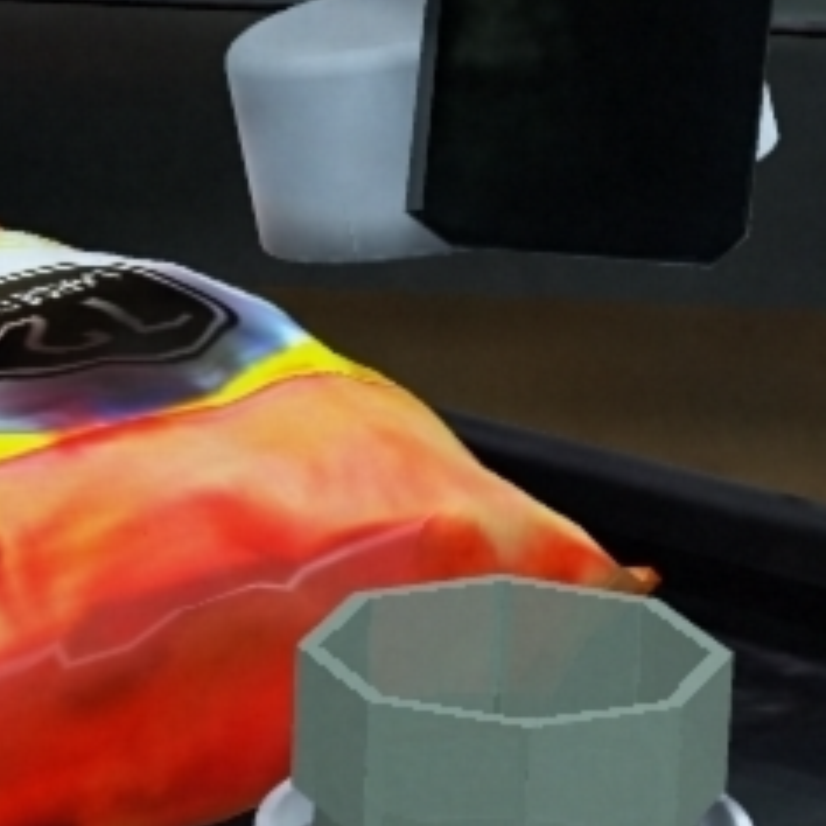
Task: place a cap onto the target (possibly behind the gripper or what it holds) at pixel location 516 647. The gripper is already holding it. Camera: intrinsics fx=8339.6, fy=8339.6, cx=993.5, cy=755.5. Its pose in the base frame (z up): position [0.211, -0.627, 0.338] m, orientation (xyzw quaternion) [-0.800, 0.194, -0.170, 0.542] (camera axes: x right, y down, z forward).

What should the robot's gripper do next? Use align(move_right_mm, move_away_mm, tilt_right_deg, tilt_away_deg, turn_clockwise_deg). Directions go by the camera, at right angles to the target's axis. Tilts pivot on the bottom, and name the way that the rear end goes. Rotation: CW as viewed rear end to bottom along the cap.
align(1.1, 1.3, 15, -7, 0)

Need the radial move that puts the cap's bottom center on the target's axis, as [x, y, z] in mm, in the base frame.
[1.6, 0.7, 0.0]

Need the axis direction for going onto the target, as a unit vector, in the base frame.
[0.00, 0.00, -1.00]

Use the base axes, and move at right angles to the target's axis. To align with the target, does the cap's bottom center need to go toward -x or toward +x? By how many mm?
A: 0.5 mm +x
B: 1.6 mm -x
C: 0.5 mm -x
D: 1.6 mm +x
D

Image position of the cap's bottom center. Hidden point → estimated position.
(520, 194)

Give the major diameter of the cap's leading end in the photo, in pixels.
527

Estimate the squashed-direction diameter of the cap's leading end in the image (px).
91

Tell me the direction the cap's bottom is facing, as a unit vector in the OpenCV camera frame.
[0.20, 0.95, 0.25]

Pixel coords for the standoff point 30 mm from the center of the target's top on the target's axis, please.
(535, 220)

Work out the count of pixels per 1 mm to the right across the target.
14.9

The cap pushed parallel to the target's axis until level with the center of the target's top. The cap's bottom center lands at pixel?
(500, 654)

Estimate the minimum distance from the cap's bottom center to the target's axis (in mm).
1.7
